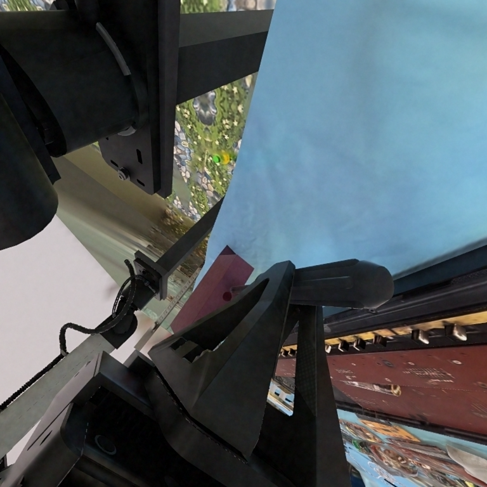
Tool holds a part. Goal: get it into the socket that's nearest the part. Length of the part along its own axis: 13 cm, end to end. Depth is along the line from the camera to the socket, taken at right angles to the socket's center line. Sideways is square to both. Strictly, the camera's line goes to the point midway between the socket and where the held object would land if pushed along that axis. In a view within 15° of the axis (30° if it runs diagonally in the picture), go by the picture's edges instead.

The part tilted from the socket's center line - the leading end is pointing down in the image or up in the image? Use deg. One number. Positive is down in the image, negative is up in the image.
8
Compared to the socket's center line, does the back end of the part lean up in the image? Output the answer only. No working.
Yes
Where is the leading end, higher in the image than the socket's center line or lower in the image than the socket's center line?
Higher
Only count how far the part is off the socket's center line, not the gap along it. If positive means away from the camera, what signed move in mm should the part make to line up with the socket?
-1.8 mm
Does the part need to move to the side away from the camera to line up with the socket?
No
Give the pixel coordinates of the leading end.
(232, 290)
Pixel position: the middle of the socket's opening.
(227, 296)
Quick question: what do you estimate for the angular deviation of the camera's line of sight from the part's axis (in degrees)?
25°
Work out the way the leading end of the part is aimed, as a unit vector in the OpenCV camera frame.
[-0.47, 0.21, 0.85]
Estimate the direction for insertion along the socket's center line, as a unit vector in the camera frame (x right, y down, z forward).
[-0.46, 0.07, 0.89]
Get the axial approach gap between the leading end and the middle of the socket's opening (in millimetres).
1.7 mm
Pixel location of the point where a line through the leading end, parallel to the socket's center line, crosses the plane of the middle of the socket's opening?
(231, 289)
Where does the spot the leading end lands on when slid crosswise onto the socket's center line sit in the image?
(228, 296)
